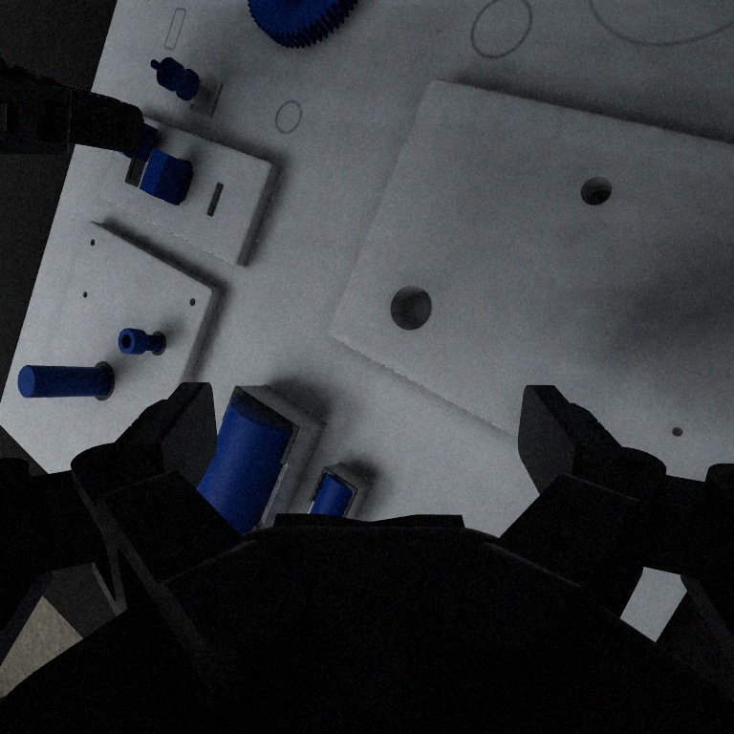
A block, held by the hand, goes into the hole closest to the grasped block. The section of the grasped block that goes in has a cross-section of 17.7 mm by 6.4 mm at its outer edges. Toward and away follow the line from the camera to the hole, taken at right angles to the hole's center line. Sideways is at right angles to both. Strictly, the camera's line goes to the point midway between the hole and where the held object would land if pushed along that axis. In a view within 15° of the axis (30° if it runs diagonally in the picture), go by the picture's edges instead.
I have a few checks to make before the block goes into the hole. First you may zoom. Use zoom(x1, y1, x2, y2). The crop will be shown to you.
zoom(90, 70, 220, 200)
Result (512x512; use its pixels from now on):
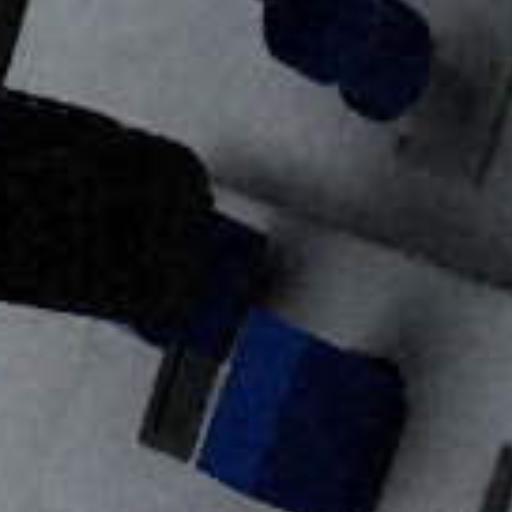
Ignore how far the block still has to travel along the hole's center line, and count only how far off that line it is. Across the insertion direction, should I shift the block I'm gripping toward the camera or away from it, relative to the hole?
I should shift it away from the camera.
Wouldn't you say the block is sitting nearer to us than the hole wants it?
Yes
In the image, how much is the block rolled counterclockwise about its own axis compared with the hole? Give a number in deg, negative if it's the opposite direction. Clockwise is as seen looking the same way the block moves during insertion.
-1.4
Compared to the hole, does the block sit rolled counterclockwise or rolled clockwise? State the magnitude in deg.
Clockwise, 1.4 degrees
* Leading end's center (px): (233, 294)
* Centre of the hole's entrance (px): (188, 370)
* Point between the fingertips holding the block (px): (97, 212)
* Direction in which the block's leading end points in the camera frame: [0.51, 0.03, 0.86]
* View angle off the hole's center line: 55.6 degrees
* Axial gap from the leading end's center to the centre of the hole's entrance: 2.5 mm
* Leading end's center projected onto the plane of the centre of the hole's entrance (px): (249, 302)
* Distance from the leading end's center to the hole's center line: 14.1 mm
